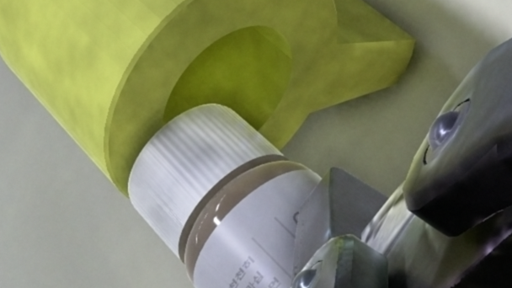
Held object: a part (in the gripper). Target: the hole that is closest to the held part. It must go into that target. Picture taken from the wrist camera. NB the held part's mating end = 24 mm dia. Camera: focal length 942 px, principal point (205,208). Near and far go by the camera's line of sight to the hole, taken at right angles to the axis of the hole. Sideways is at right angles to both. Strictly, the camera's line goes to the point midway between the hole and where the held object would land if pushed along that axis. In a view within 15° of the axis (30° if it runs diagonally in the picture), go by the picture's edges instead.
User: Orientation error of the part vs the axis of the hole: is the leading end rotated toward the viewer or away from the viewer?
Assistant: toward
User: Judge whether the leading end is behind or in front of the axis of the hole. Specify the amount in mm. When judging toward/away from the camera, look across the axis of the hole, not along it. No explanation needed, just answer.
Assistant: in front, 0.2 mm
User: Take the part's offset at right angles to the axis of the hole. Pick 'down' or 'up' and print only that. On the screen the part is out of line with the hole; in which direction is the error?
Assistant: down
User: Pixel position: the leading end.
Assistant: (182,157)
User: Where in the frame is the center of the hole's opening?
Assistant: (229,96)
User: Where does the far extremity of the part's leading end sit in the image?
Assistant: (208,179)
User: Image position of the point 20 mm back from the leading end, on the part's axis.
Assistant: (267,242)
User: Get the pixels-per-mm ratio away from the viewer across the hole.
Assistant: 3.9
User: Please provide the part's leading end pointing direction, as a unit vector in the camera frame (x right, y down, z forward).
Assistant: [-0.61, -0.63, 0.48]
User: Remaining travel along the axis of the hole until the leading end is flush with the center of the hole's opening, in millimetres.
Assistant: 1.7 mm
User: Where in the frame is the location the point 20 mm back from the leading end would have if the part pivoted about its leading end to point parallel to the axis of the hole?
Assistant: (264,240)
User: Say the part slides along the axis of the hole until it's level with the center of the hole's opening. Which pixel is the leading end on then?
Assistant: (176,151)
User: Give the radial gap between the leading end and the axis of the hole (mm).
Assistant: 11.6 mm
